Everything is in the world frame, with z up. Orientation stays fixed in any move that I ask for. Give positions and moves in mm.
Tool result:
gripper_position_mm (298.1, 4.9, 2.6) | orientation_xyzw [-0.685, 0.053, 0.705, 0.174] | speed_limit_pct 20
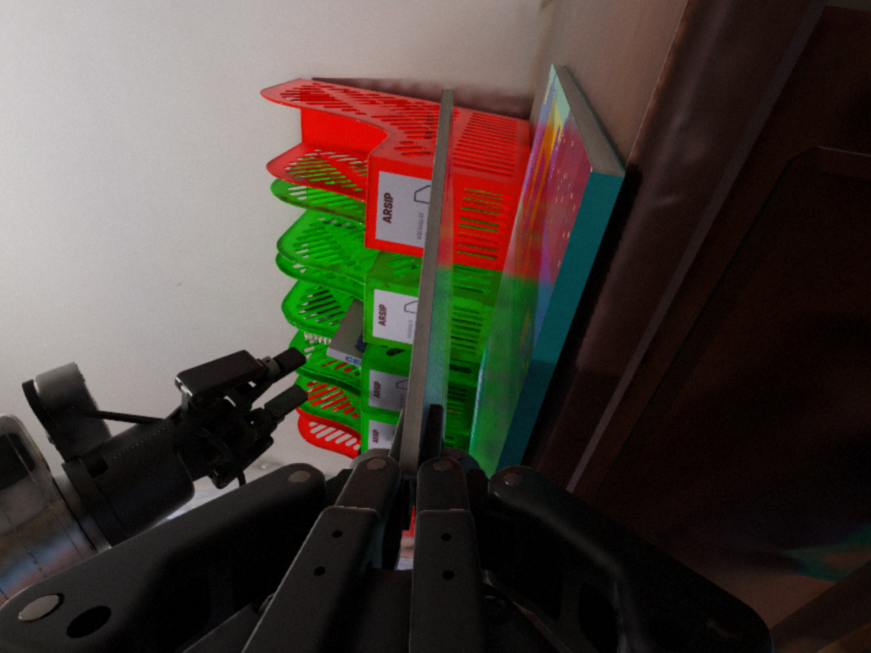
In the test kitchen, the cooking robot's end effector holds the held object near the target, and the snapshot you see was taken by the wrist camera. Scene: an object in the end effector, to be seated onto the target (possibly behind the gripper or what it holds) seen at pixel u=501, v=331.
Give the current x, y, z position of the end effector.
(298.1, 4.9, 2.6)
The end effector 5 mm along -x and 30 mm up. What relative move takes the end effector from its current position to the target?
(-5.0, 0.0, 30.0)
